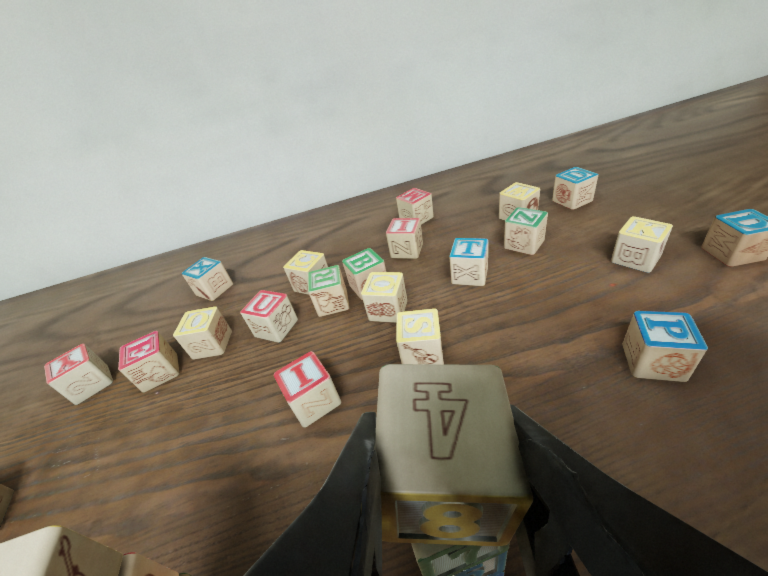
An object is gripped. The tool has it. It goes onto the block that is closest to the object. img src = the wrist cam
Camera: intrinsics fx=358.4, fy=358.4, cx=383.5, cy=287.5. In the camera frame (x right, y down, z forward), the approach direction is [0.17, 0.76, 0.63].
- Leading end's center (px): (438, 478)
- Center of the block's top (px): (444, 486)
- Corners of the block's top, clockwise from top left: (386, 458), (464, 427), (513, 520), (418, 561)
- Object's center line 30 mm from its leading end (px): (445, 419)
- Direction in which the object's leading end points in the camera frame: [0.05, 0.76, 0.64]
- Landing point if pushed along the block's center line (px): (443, 506)
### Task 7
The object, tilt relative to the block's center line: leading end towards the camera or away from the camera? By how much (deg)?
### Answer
Away, 1°
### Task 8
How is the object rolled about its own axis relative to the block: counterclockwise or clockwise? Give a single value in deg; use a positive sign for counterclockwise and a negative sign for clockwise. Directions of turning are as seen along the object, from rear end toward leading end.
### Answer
-20
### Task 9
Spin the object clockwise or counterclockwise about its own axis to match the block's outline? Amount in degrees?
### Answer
Counterclockwise, 20°
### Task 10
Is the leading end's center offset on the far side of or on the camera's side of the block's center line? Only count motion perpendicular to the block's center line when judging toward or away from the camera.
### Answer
Camera's side
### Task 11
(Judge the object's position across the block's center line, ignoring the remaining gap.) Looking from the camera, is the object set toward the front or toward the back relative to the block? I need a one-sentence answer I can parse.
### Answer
It is set toward the front.
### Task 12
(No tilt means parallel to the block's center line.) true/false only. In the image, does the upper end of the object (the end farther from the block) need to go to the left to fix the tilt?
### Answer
true
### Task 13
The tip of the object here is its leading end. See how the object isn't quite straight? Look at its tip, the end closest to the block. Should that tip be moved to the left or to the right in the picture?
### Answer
Right
